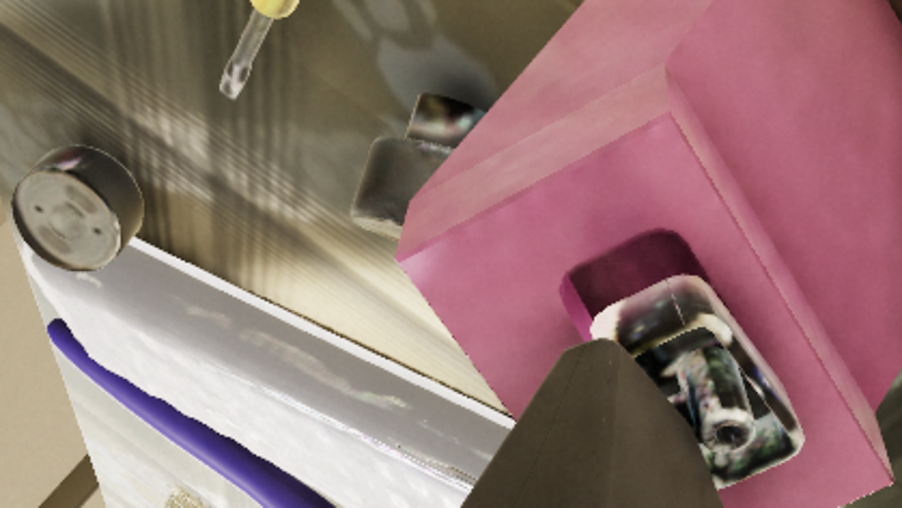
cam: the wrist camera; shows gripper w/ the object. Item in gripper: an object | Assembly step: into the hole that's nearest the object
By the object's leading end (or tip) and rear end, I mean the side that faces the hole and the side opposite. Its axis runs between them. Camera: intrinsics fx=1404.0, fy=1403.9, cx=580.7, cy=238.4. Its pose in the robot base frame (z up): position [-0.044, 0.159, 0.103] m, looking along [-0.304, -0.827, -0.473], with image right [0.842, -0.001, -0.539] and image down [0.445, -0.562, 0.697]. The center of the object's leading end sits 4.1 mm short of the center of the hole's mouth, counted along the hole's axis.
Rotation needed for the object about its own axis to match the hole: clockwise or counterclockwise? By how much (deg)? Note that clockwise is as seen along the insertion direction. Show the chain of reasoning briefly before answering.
Across its leading end, its midline runs from (632, 384) to (746, 327)
Matched to the hole, that would run from (632, 383) to (746, 327)
So it's rolled about 1° counterclockwise
Answer: 1 deg clockwise
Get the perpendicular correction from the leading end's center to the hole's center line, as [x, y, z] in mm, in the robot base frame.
[-1.7, -0.5, 1.3]
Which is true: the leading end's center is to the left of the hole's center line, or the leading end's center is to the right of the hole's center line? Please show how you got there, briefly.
Leading end at (688, 356), hole at (662, 336)
Gap along the axis ≈ 4.1 mm
Pushed straight in, it lands at (686, 331)
Its miss has a component of 24.6 px right
Scale that way ≈ 11.32 px/mm
Offset = 24.6 / 11.32 = 2.2 mm
Answer: Right
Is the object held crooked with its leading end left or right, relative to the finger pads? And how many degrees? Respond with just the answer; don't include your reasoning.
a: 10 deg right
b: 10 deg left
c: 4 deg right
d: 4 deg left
b
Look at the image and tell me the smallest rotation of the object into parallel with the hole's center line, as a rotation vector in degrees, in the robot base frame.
[-6, -5, 7]
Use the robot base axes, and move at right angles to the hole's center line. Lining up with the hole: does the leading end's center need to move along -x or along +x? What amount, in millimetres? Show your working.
Move right ≈ -2.2 mm, along [0.82, 0.10, -0.57]
Move to the far side ≈ 0.3 mm, along [0.34, -0.88, 0.34]
x: -2.2 × 0.82 + 0.3 × 0.34 = -1.7 mm
Answer: 1.7 mm -x
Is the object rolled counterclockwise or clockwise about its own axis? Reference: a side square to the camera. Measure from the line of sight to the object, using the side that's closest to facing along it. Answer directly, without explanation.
Counterclockwise
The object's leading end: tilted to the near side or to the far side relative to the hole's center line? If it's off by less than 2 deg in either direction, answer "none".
Near side
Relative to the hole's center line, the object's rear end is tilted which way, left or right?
Right
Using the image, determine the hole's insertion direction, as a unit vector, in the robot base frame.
[-0.47, -0.47, -0.75]
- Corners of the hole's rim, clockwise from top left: (541, 283), (670, 216), (778, 387), (654, 446)
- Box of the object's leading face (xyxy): [592, 267, 782, 438]
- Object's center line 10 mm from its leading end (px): (708, 438)
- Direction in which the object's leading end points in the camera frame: [-0.10, -0.60, 0.80]
